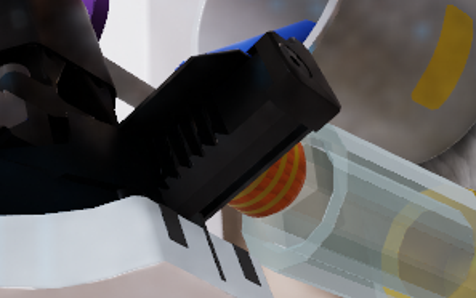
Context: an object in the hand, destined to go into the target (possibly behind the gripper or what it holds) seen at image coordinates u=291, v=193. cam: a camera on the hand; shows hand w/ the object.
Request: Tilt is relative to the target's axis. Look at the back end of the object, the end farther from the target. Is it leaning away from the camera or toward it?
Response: Toward it
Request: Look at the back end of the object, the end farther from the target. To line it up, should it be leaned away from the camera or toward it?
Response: Away
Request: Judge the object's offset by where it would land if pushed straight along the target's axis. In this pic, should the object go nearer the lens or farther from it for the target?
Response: Farther
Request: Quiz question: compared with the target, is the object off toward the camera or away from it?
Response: Toward it
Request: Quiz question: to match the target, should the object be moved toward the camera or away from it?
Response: Away from it
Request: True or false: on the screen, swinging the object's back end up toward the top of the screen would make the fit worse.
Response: True
